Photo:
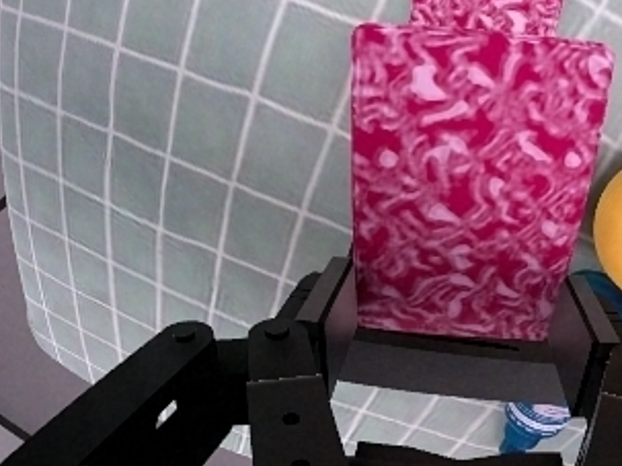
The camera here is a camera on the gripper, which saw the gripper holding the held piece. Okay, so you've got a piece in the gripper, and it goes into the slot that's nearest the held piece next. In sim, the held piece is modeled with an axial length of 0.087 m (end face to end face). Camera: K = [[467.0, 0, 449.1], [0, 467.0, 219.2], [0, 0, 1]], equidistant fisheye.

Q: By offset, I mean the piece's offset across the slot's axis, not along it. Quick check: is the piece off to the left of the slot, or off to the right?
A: It's off to the right.
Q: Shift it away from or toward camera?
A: Away
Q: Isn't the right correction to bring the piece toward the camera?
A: No
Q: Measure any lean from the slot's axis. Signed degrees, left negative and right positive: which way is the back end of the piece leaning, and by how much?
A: -5°
